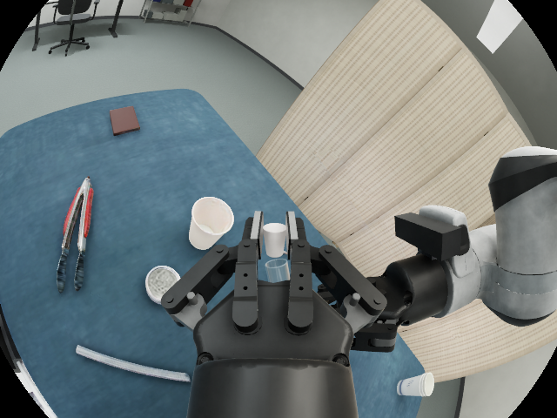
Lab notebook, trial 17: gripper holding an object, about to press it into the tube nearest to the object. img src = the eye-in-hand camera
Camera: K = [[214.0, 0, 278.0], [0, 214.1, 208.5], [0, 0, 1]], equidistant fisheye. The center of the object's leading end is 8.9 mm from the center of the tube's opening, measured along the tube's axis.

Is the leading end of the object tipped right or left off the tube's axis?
Left

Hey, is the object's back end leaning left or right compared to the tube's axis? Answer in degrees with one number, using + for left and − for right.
-9.6
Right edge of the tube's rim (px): (286,260)
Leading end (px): (274,253)
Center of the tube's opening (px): (276,262)
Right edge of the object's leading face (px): (283,253)
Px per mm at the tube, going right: 1.1
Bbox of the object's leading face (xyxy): [266, 249, 283, 258]

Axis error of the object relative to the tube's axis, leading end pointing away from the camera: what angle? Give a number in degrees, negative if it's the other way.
10.7

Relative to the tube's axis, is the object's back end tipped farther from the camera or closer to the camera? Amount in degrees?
Closer, 10.7°
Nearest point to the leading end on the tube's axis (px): (274,253)

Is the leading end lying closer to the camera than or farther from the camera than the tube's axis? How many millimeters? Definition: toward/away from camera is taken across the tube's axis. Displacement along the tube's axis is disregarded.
Hard to tell from this view: probably between 6.0 mm closer and 5.0 mm farther. A closer look or another angle would help.
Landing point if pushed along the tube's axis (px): (276,262)
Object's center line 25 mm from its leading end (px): (274,228)
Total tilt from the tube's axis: 14.4°
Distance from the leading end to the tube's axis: 0.4 mm
